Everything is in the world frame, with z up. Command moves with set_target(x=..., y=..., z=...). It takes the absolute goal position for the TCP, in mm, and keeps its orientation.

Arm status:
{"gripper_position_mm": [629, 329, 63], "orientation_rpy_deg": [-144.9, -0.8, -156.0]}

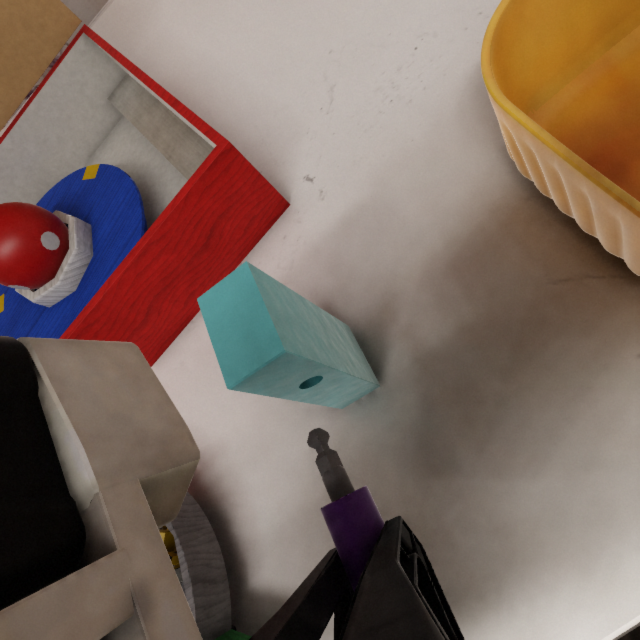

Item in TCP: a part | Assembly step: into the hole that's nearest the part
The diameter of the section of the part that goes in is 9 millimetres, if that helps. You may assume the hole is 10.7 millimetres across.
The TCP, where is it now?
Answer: [629, 329, 63]
